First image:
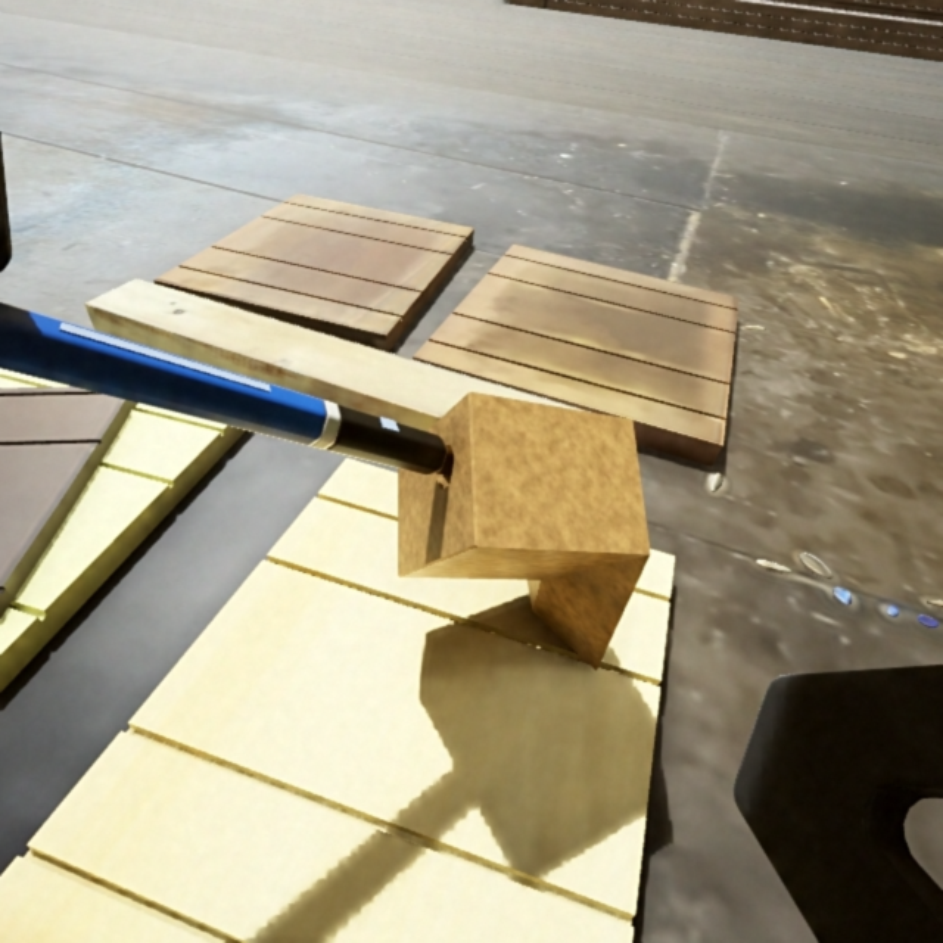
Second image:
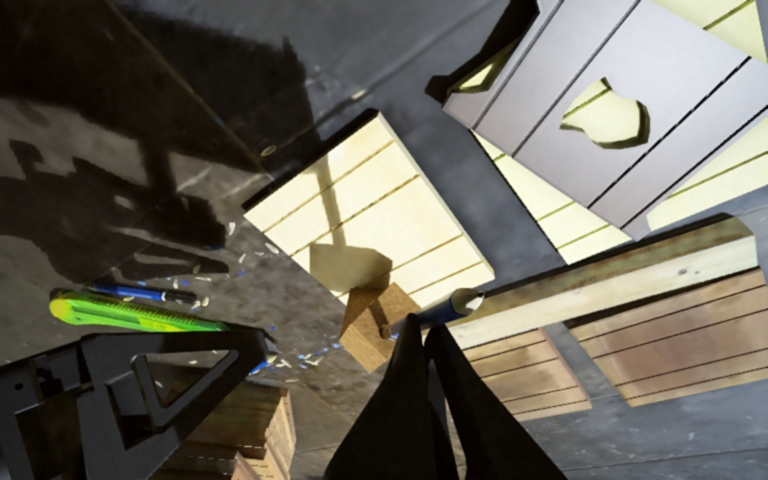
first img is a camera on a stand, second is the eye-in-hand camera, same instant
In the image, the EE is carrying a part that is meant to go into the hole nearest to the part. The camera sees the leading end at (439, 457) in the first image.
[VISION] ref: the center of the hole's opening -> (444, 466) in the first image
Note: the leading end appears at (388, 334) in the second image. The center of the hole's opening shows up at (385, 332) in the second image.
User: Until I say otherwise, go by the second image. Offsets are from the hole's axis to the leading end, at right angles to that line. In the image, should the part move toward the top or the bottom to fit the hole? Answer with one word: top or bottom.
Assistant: top

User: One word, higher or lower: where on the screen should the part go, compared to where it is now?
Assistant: higher

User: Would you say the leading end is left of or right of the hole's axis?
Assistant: Right

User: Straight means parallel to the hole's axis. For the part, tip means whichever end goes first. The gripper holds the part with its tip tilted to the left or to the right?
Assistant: The tip is tilted to the right.

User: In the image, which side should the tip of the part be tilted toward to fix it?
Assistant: Left

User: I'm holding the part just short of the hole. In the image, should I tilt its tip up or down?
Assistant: Down

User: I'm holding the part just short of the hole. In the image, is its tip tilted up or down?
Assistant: Up
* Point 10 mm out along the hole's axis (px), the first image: (395, 461)
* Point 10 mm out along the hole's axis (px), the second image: (390, 327)
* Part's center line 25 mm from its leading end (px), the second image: (397, 330)
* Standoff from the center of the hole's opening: 1.0 mm
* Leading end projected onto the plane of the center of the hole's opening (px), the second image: (387, 334)
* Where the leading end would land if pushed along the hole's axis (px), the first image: (444, 457)
